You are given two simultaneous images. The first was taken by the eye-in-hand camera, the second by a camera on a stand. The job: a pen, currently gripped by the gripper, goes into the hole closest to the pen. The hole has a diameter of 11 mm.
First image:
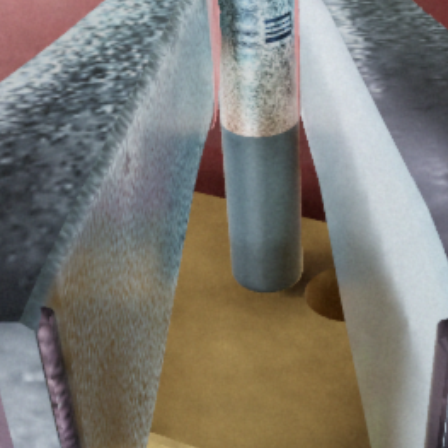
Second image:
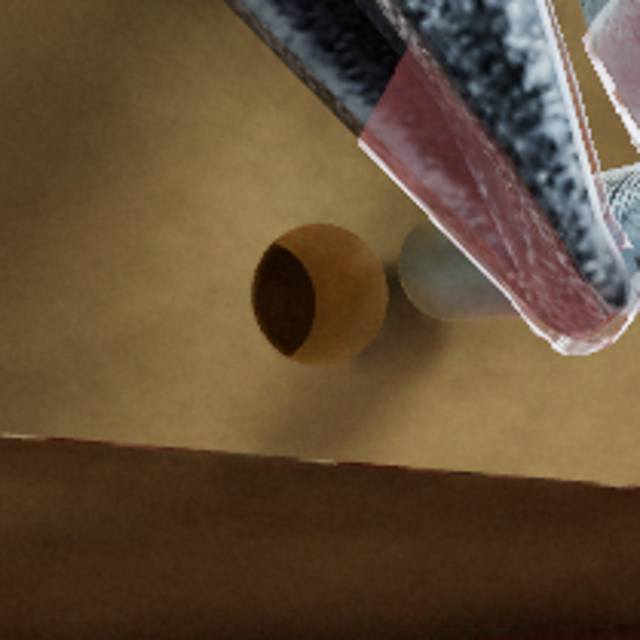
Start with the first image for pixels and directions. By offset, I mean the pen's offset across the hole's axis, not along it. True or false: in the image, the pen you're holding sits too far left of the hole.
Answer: True
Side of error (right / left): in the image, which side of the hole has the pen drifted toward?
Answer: Left
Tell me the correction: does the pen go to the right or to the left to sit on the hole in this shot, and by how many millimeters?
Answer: To the right, 9.9 millimeters
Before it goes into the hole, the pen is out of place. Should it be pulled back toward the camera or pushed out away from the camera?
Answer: Pulled back
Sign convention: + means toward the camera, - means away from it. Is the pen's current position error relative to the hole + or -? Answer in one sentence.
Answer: The error is -.
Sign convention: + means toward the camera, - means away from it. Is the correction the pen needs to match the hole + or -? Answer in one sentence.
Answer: The correction is +.
